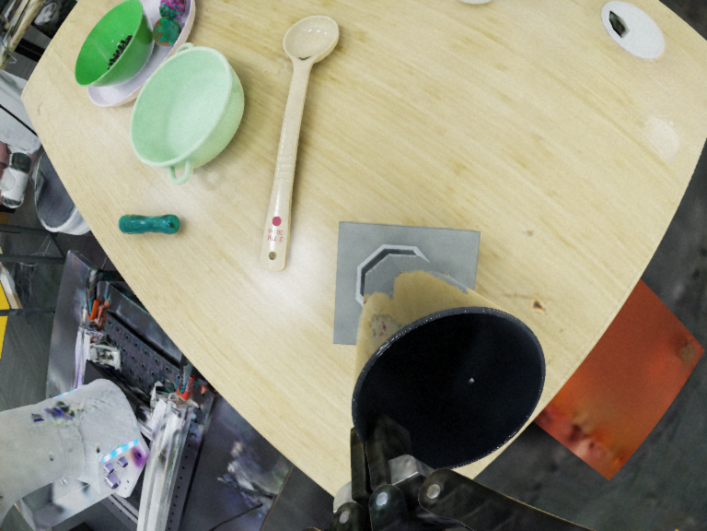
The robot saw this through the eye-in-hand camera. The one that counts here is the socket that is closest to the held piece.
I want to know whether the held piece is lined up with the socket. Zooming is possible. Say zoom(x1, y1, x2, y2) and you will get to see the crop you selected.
zoom(300, 180, 540, 420)
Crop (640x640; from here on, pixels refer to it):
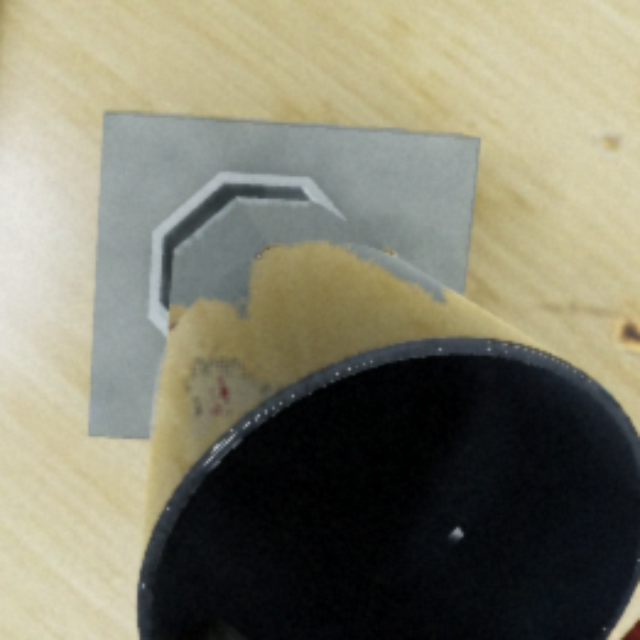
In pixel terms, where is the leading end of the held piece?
(265, 290)
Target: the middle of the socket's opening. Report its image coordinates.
(257, 280)
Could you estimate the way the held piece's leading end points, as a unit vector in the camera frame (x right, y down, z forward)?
[-0.05, -0.27, 0.96]
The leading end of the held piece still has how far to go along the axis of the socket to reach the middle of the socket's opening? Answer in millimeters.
Can't tell exactly when looking along the axis: roughly 0 to 24 mm. A look from the side would help.
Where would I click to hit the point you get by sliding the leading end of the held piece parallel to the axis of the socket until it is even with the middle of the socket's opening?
(259, 279)
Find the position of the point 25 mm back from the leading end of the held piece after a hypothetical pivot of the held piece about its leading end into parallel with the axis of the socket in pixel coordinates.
(278, 314)
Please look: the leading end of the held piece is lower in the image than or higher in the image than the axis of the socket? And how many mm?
0 mm
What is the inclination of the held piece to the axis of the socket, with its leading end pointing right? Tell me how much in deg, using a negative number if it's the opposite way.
-3
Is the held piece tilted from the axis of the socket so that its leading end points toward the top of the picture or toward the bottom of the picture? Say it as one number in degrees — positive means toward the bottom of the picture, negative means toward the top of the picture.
-6
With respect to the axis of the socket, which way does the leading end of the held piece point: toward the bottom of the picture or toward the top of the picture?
up
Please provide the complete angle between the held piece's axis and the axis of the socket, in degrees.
7
